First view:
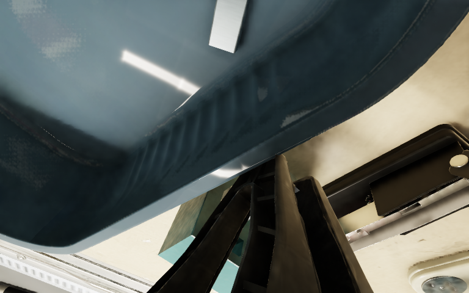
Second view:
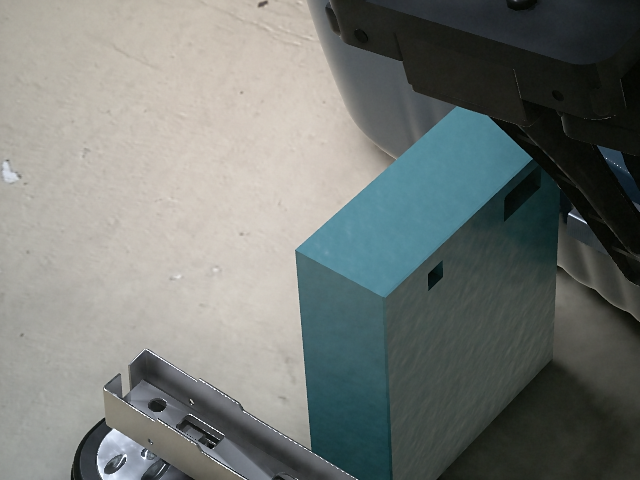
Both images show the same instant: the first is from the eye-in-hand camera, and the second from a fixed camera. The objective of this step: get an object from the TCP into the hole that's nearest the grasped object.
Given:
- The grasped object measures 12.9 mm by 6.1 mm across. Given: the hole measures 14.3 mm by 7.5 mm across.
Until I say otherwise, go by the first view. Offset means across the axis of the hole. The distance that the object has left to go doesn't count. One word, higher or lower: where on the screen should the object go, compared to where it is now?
lower
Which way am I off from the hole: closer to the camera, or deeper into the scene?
Closer to the camera.
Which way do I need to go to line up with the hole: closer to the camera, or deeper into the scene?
Deeper into the scene.
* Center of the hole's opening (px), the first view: (228, 239)
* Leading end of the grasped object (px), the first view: (234, 207)
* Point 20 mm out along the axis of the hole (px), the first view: (265, 221)
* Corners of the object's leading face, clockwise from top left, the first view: (224, 191), (248, 210), (245, 223), (220, 203)
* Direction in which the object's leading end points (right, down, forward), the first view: [-0.66, 0.52, 0.54]
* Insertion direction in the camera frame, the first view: [-0.65, 0.52, 0.55]
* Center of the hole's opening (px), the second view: (522, 192)
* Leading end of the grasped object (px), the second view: (583, 208)
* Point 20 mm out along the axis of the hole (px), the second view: (597, 228)
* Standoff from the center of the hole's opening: 11 mm
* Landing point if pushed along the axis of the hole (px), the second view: (542, 189)
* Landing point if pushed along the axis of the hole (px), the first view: (216, 217)
